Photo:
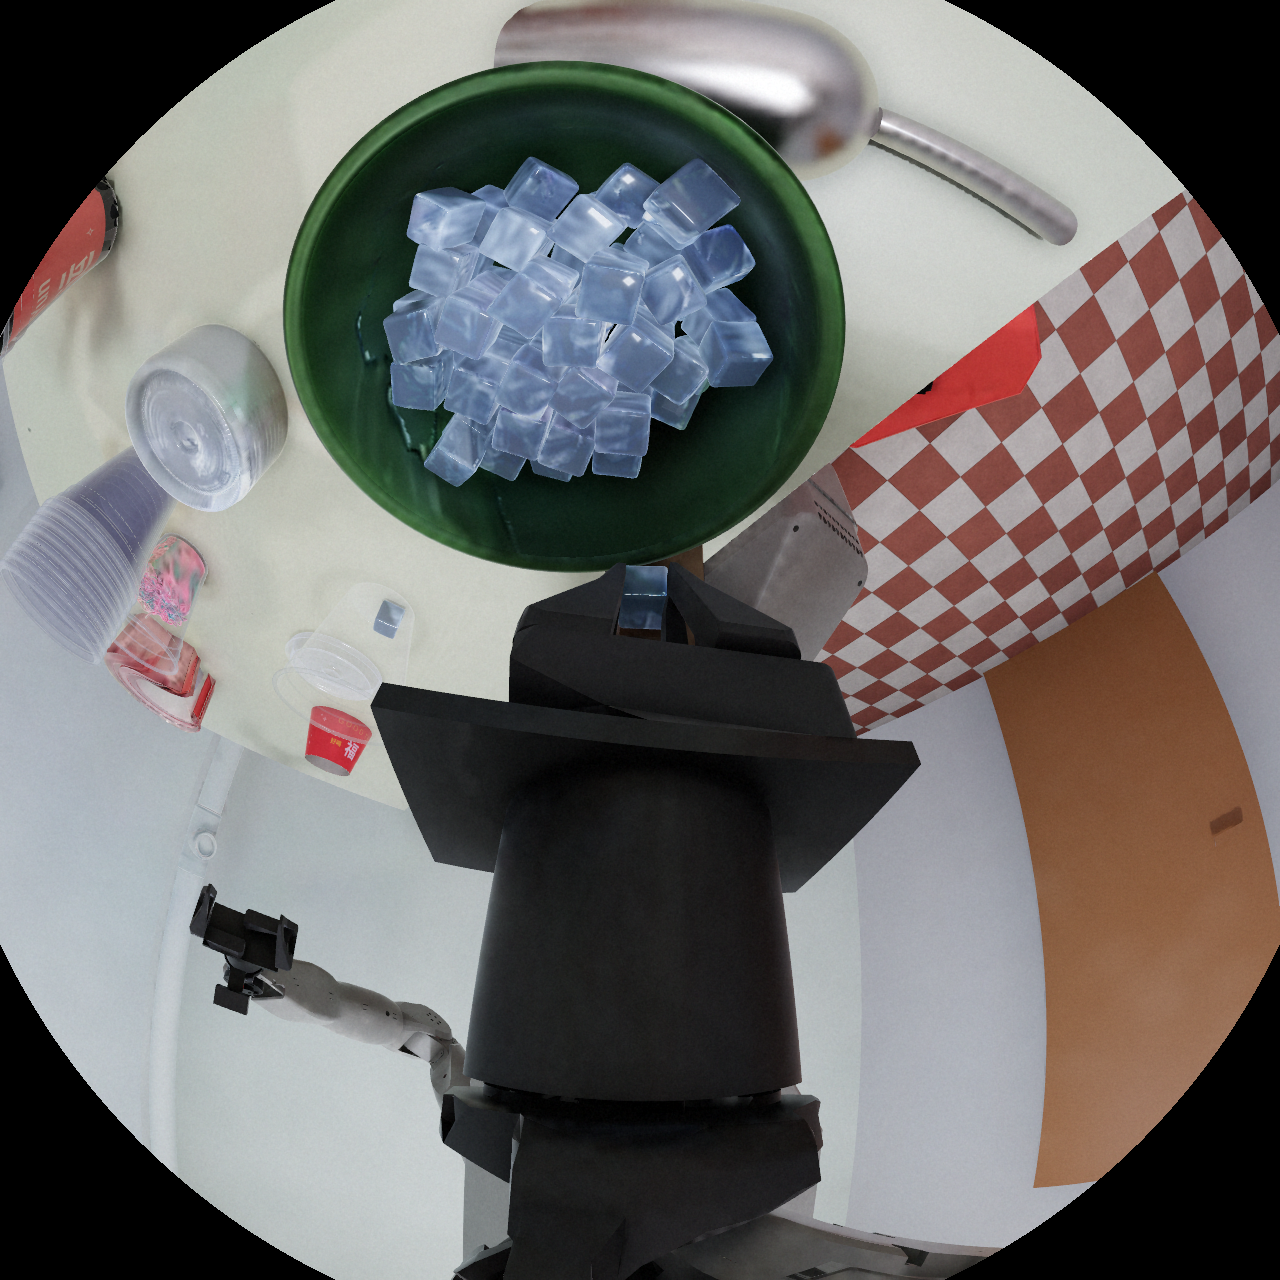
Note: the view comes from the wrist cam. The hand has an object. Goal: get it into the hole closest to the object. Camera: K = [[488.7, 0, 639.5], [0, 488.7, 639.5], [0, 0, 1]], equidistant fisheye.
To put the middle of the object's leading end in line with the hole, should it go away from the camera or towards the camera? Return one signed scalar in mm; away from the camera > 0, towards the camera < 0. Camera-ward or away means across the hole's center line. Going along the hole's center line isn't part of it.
+0.2

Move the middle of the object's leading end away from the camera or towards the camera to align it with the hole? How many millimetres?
Away, 0.2 mm

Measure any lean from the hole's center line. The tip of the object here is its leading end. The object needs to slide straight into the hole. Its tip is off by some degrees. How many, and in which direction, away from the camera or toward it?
5 degrees, toward the camera.

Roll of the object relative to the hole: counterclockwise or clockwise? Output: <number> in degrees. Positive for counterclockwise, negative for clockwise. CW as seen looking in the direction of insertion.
+1

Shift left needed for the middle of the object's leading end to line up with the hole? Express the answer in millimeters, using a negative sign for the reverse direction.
0.0
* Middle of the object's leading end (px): [643, 614]
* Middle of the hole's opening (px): [643, 616]
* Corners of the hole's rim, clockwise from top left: [620, 597], [669, 600], [667, 637], [616, 634]
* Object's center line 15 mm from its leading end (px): [643, 585]
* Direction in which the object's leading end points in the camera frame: [0.00, 0.66, 0.75]
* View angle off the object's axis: 45°
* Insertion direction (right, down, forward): [-0.03, 0.60, 0.80]
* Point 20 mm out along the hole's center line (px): [645, 581]
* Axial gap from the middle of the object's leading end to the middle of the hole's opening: 2.0 mm
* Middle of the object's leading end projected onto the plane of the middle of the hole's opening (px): [643, 617]
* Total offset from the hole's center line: 0.2 mm
